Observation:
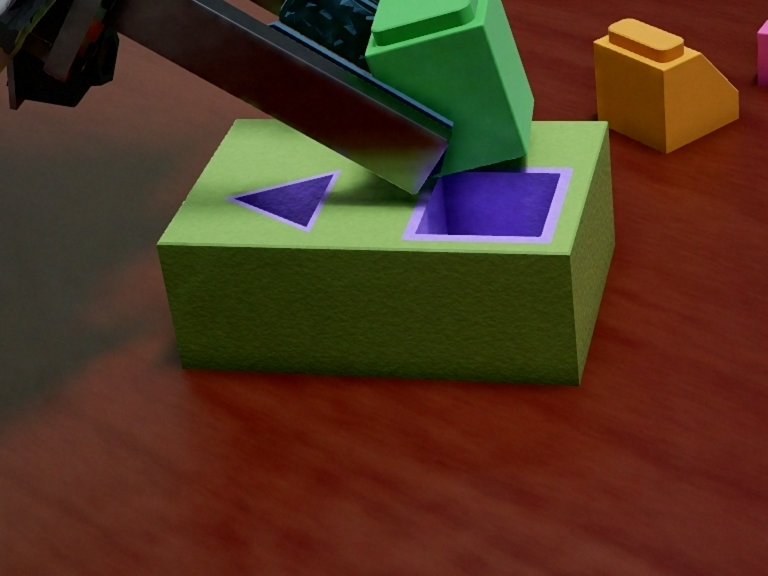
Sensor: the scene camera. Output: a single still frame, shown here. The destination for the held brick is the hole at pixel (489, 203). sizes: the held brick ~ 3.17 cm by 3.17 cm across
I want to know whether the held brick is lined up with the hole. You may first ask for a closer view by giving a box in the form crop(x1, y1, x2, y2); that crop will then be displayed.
crop(310, 0, 670, 360)
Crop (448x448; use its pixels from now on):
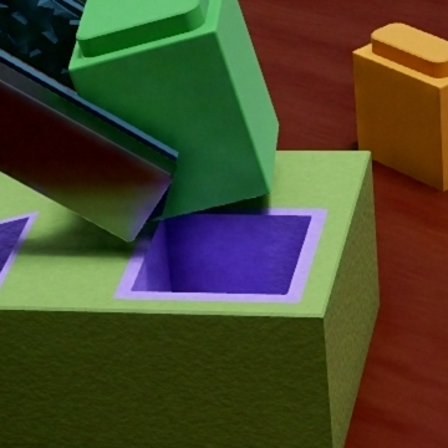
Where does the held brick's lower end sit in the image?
(204, 175)
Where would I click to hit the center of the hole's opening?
(223, 252)
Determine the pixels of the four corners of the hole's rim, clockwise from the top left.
(163, 213), (312, 215), (287, 294), (130, 291)
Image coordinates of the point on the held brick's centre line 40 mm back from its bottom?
(146, 10)
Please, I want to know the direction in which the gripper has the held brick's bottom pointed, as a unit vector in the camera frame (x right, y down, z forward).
[0.33, 0.81, 0.48]
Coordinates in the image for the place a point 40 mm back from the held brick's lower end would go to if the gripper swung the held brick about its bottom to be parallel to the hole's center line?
(187, 3)
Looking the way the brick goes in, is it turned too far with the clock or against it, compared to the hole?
Against it
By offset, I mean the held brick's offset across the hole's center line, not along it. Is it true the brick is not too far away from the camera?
No
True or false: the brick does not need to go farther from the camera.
True
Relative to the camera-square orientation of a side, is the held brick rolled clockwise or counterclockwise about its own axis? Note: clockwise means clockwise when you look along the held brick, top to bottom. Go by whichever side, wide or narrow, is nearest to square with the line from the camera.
clockwise
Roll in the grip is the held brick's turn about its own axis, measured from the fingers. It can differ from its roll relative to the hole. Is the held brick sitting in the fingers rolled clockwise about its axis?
no
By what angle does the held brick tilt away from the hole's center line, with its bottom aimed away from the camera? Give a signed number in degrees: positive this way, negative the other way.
-2
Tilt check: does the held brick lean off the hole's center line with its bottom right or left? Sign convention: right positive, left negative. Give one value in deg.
12
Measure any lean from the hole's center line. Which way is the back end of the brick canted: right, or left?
It's canted left.
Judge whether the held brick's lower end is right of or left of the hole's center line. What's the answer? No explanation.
left
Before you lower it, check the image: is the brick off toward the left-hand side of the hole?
Yes
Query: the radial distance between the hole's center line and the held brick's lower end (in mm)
24.0 mm
